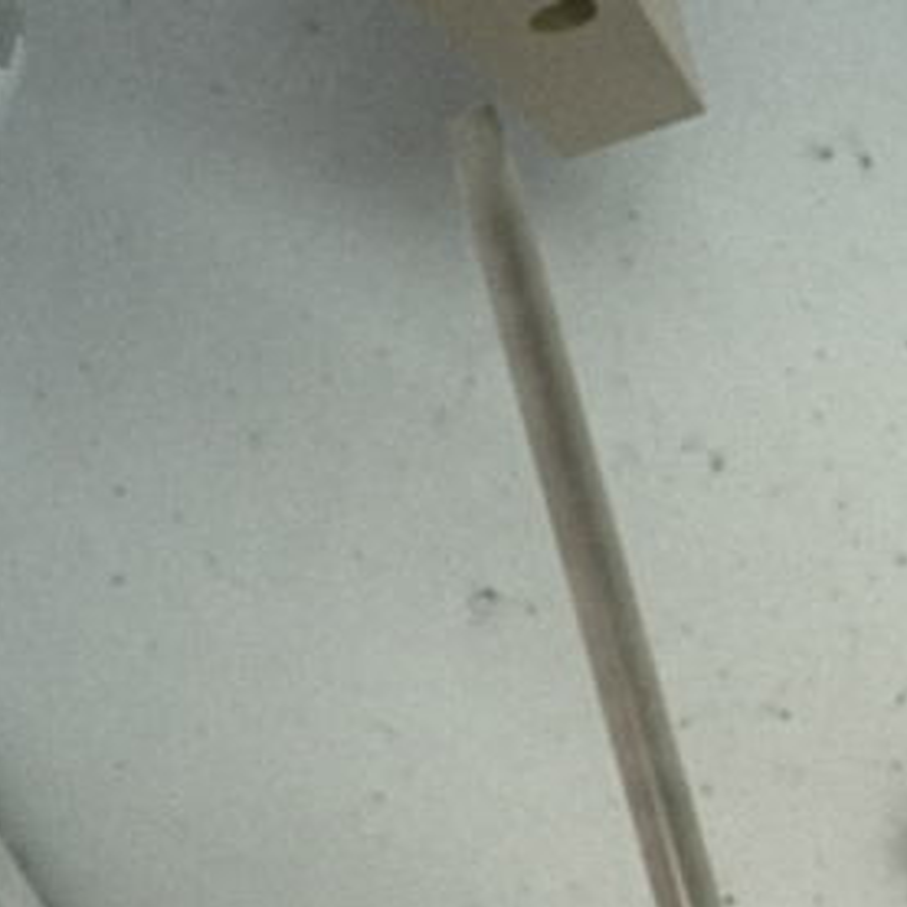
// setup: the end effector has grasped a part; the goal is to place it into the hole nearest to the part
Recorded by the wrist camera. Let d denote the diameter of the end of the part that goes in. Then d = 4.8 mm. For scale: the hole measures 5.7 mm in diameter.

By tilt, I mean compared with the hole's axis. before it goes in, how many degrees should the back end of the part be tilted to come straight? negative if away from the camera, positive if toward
-18.1°

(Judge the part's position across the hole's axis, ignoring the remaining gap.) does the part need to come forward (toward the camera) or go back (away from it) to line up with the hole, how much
back, 3.0 mm

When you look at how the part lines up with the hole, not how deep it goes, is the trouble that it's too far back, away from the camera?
No

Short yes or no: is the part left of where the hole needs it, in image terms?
Yes

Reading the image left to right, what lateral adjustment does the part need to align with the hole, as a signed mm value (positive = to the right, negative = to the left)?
+9.1 mm

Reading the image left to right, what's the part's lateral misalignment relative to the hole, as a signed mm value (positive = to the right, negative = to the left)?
-9.1 mm
